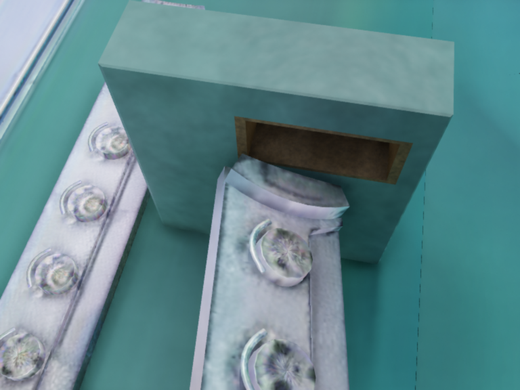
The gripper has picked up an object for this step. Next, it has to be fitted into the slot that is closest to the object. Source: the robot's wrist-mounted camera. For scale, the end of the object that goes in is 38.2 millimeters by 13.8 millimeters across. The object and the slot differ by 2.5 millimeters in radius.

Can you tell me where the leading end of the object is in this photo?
[283, 183]
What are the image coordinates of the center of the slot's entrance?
[318, 151]
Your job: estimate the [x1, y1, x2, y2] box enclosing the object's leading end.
[217, 155, 340, 212]
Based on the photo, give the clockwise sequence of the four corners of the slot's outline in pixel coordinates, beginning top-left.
[245, 120], [400, 144], [386, 180], [247, 158]
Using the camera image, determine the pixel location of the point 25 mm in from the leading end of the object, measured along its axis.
[281, 251]
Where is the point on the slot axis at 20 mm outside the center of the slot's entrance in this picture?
[308, 210]
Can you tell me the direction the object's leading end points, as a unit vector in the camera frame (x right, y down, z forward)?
[0.04, -0.77, 0.64]
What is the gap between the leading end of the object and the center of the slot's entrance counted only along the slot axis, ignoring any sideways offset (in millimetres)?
6 mm
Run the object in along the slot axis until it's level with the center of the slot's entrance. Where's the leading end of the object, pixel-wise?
[286, 168]
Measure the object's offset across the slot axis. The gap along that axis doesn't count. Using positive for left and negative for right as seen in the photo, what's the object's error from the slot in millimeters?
+9 mm
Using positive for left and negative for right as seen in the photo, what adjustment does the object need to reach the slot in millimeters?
-9 mm
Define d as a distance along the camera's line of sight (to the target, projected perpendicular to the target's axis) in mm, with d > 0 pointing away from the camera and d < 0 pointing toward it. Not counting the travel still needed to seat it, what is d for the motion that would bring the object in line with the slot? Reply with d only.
-12
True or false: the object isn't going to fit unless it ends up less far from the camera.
True
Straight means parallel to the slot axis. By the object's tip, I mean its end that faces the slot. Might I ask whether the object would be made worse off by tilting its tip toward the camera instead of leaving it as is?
No
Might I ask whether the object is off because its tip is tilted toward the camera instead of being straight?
No
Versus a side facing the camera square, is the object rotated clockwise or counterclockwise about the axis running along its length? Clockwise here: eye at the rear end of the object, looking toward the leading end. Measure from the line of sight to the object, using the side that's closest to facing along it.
Clockwise
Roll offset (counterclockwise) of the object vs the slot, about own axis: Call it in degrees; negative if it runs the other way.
-23
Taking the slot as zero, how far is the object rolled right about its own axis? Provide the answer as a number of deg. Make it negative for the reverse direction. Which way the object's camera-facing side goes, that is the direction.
+23
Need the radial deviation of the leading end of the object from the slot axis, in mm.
15 mm
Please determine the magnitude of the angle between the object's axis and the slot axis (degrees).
13°
